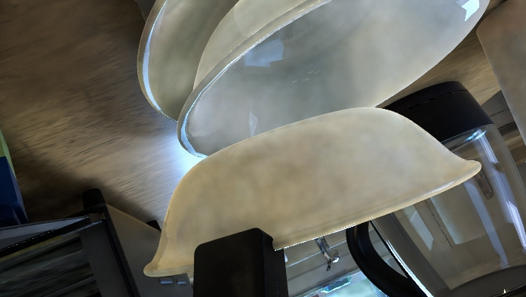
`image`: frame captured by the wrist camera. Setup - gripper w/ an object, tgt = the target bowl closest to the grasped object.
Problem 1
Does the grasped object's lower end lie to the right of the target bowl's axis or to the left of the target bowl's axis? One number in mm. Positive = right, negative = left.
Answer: -29
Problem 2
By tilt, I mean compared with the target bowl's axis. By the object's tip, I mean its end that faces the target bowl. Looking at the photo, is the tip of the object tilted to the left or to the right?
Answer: To the right.
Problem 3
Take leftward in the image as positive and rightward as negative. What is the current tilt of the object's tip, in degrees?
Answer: -7°
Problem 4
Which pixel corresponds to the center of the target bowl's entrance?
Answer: [331, 86]
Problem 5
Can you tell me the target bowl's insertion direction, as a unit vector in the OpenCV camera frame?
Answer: [-0.39, -0.89, 0.24]
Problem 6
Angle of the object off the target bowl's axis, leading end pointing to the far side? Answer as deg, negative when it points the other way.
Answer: -9
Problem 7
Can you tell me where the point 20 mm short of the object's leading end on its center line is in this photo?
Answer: [295, 182]
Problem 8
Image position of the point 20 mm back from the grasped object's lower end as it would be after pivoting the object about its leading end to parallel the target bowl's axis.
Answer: [299, 180]
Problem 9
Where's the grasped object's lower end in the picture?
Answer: [280, 138]
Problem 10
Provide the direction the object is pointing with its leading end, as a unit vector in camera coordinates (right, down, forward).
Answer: [-0.31, -0.95, 0.07]
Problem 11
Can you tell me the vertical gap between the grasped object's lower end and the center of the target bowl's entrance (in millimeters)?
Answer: 11
